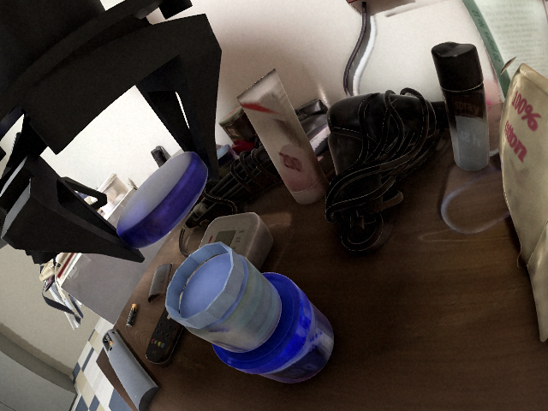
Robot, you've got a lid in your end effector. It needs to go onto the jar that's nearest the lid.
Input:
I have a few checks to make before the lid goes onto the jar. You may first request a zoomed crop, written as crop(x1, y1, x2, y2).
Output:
crop(90, 130, 320, 360)
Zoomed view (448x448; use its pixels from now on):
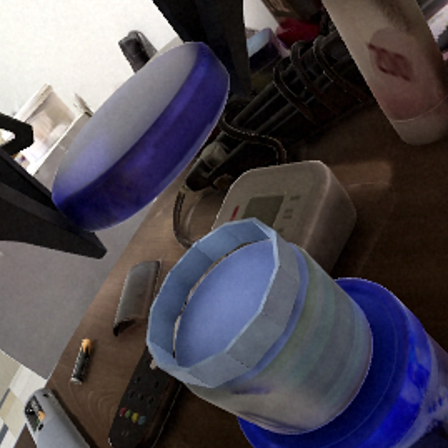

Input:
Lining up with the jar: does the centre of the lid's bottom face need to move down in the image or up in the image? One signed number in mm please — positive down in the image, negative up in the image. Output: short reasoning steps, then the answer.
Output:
Leading end at x=151, y=148, jar at x=207, y=290
Gap along the axis ≈ 38.1 mm
Pushed straight on, it lands at x=236, y=232
Its miss has a component of 62.9 px up in the image
Scale that way ≈ 3.28 px/mm
Offset = 62.9 / 3.28 = 19.2 mm
Answer: 19.2

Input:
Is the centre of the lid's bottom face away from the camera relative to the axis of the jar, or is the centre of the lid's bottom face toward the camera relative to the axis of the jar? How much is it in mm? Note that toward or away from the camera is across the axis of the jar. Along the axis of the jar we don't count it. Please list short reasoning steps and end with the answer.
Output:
Leading end at x=151, y=148, jar at x=207, y=290
Gap along the axis ≈ 38.1 mm
Pushed straight on, it lands at x=236, y=232
Its miss has a component of 14.5 px away from the camera
Scale that way ≈ 1.7 px/mm
Offset = 14.5 / 1.7 = 8.5 mm
Answer: 8.5 mm away

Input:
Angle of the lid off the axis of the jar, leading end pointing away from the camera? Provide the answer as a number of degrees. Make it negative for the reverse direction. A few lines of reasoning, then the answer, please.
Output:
Leading end at x=151, y=148
10 mm back along its center line: x=126, y=123
If it were straight, that would be at x=126, y=123
The difference has a component of 0.5 px toward the camera
At about 0.78 px/mm, that's 0.5 / 0.78 = 0.6 mm
Its tail end leans asin(0.6 / 10) = 3° that way, so its leading end points away from the camera
Answer: 3

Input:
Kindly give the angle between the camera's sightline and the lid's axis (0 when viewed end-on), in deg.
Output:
70
